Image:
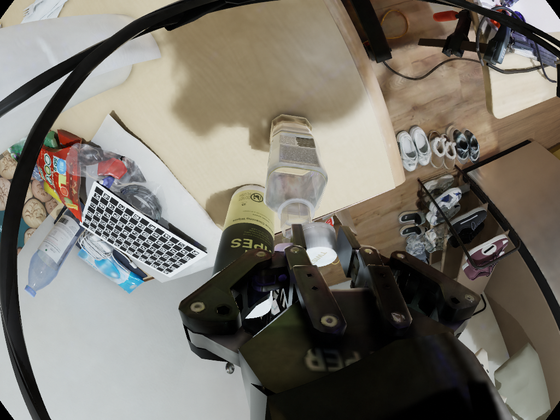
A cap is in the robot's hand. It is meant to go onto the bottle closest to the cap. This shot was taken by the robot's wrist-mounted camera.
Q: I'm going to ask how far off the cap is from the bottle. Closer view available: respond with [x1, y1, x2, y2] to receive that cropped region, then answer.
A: [260, 180, 370, 290]
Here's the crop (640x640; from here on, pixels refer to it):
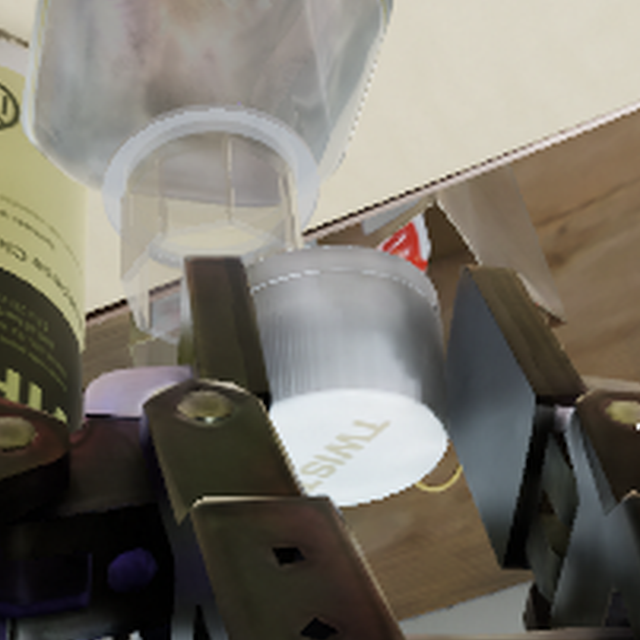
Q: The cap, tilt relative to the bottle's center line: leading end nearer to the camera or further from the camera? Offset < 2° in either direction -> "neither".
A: Nearer
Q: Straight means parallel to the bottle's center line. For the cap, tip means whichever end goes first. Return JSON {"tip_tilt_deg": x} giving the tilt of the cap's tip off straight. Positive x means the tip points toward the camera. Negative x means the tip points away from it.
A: {"tip_tilt_deg": 7}
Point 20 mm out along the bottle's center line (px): (222, 399)
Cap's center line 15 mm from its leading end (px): (331, 411)
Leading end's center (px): (321, 318)
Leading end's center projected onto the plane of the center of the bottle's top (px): (317, 287)
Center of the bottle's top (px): (216, 289)
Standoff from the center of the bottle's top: 6 mm
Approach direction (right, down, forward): [0.02, -0.64, 0.77]
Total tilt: 7°
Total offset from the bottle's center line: 14 mm
